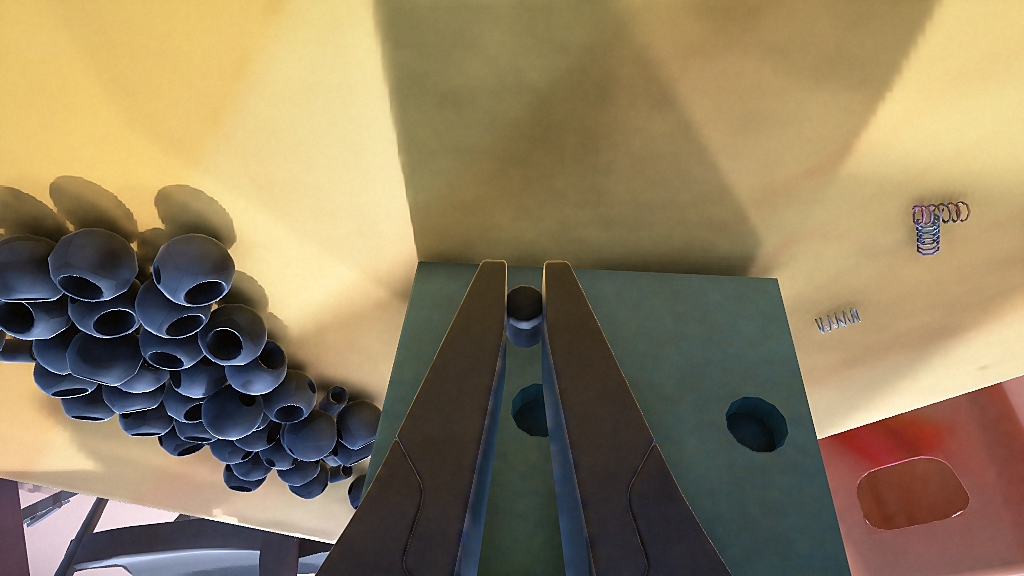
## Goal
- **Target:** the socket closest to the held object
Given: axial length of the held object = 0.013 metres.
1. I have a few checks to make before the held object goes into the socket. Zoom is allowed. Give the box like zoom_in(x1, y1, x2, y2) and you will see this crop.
zoom_in(360, 230, 640, 510)
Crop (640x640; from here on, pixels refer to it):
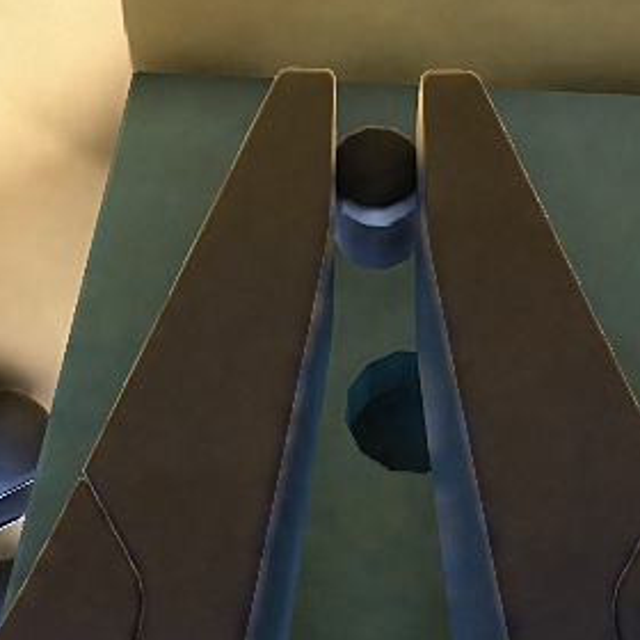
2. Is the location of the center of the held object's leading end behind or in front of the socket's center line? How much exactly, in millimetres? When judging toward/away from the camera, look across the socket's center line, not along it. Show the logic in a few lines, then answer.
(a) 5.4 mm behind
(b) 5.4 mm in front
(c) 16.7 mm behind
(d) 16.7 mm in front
Leading end at (378,229), socket at (411,409)
Gap along the axis ≈ 23.3 mm
Pushed straight in, it lands at (380,359)
Its miss has a component of 49.9 px away from the viewer
Scale that way ≈ 9.27 px/mm
Offset = 49.9 / 9.27 = 5.4 mm
Final answer: a
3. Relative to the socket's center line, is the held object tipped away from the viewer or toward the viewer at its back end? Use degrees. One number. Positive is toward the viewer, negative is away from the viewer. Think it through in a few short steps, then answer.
Leading end at (378,229)
10 mm back along its center line: (376,181)
If it were straight, that would be at (376,159)
The difference has a component of 21.2 px toward the viewer
At about 10.26 px/mm, that's 21.2 / 10.26 = 2.1 mm
Its back end leans asin(2.1 / 10) = 12° that way, so its leading end points away from the viewer
Final answer: +12
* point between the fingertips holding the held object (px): (369,106)
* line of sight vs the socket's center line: 26°
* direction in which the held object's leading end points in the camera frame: [0.04, 0.44, 0.90]
